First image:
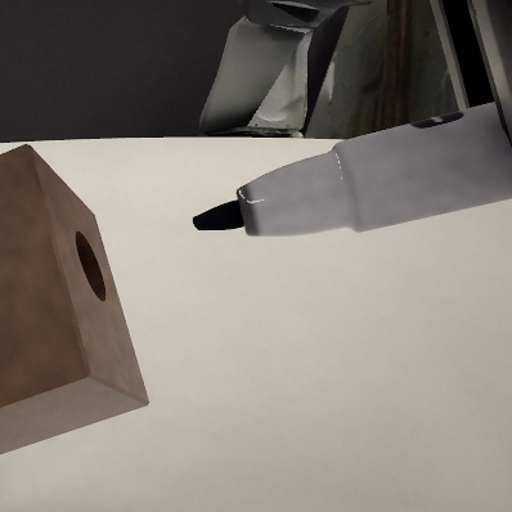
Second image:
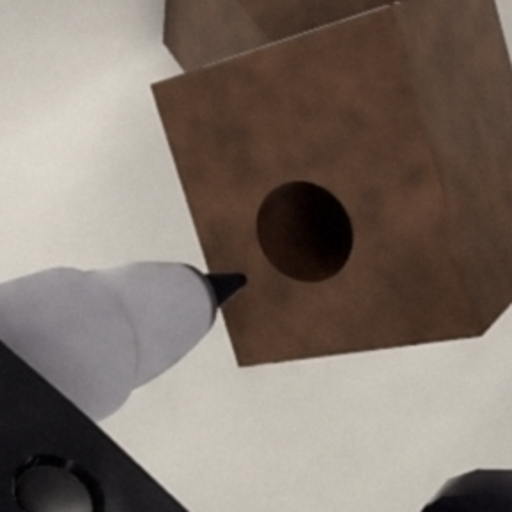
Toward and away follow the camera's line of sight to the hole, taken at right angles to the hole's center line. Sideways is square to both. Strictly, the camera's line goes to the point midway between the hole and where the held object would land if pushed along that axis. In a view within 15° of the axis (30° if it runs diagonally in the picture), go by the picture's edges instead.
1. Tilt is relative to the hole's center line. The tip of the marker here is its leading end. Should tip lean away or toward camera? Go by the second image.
away
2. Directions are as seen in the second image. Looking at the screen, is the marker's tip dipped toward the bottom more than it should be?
Yes
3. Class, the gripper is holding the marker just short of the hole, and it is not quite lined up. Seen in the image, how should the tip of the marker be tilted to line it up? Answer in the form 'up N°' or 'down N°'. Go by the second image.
up 7°
